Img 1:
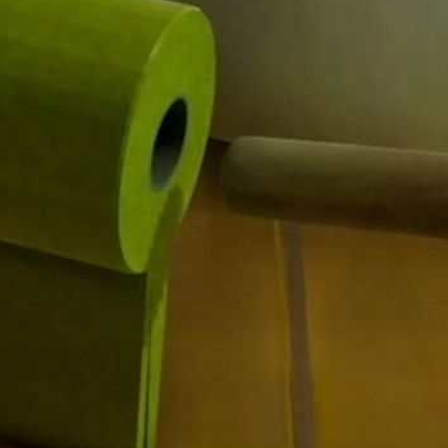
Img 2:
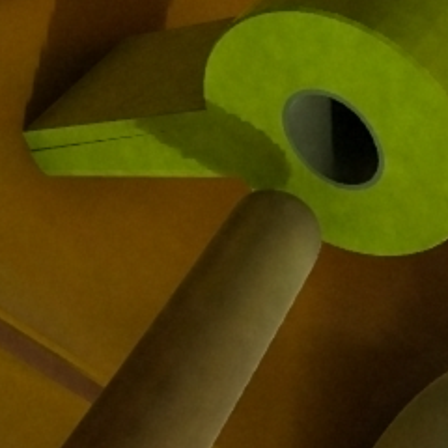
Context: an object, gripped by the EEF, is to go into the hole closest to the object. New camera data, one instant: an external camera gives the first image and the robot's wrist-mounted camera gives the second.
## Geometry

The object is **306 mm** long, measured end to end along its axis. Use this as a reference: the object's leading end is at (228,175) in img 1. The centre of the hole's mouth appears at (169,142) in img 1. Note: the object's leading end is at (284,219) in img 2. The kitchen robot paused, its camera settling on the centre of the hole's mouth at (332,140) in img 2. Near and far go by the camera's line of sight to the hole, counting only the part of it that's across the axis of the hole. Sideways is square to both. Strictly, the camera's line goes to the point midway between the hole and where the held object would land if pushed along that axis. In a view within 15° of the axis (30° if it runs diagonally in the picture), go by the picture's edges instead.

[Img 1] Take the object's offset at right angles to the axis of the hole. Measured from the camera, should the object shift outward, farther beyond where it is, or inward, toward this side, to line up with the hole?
Inward
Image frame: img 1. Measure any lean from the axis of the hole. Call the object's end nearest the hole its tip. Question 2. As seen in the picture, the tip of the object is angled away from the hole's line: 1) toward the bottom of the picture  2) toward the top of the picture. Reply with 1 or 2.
1
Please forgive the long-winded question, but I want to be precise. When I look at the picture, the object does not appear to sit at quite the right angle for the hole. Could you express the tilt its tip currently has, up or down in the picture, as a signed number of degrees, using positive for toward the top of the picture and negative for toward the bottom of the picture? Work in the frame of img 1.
-8°
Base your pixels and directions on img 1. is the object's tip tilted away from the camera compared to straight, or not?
yes
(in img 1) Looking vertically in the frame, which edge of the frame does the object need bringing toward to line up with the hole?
The top edge
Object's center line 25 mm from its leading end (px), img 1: (396,191)
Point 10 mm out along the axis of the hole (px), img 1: (238,159)
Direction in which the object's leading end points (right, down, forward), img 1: [-0.92, -0.12, 0.36]
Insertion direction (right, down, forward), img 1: [-0.95, -0.25, 0.21]
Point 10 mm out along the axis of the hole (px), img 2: (292,191)
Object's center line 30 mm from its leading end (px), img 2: (180,385)
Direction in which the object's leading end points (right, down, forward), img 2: [0.30, -0.49, 0.82]
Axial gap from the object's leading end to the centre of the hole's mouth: 7 mm
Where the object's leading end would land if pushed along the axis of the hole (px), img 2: (310,185)
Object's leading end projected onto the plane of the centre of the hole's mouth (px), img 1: (183,163)
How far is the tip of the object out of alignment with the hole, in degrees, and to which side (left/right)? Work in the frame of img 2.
4 degrees, left
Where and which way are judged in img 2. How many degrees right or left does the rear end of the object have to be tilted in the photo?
4° left.
